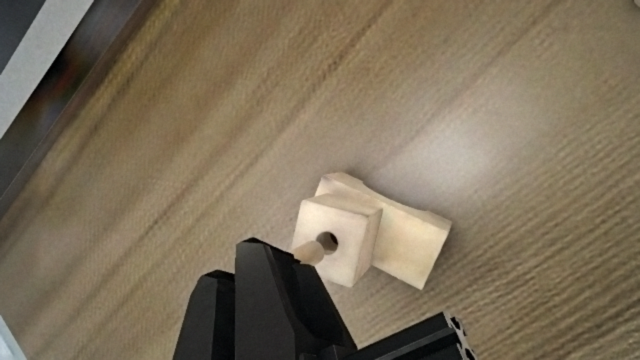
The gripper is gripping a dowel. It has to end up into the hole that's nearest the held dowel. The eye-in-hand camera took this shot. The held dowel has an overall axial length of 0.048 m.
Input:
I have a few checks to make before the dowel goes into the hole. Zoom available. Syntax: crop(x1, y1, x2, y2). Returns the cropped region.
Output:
crop(280, 200, 380, 300)
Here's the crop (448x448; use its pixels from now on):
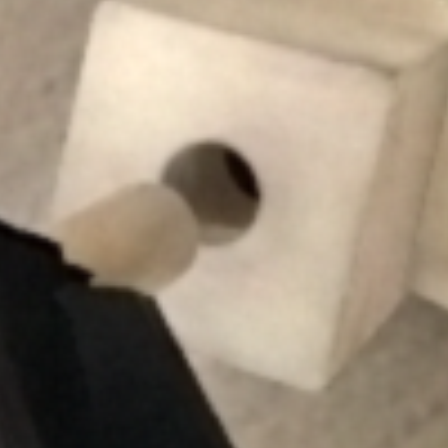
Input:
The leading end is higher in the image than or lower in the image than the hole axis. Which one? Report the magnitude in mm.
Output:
Lower, 1.7 mm
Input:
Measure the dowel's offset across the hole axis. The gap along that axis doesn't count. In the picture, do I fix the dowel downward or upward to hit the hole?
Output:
Fix it upward in the picture.
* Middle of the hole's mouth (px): (208, 195)
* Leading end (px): (150, 232)
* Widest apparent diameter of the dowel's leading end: 108 px
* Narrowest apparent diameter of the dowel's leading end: 96 px
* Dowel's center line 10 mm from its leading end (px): (105, 260)
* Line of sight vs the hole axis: 23°
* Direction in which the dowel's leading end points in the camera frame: [0.36, -0.07, 0.93]
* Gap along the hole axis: 8.4 mm
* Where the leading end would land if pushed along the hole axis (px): (184, 211)
